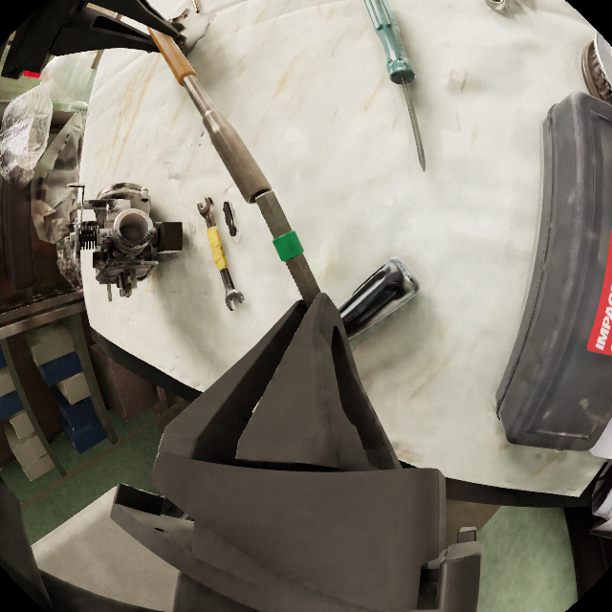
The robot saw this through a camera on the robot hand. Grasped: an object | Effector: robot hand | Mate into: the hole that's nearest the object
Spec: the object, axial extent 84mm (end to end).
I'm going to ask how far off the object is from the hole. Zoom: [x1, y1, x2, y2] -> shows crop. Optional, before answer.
[220, 170, 320, 270]
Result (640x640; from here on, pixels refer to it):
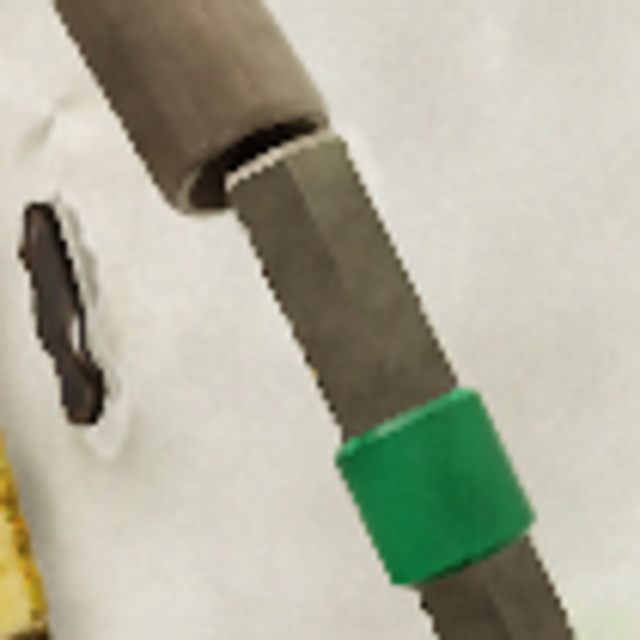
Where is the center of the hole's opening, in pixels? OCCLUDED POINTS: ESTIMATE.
x=254, y=165
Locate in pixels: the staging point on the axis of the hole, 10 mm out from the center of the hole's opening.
x=327, y=289
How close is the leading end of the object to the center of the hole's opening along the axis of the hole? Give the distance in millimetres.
1.2 mm
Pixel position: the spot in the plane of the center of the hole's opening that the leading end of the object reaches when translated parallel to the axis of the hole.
x=269, y=142
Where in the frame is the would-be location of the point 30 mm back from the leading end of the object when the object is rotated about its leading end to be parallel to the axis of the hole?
x=515, y=557
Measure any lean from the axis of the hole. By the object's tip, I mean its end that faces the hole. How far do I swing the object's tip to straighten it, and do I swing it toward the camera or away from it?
14°, away from the camera
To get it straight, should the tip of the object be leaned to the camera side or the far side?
Lean it 14° to the far side.
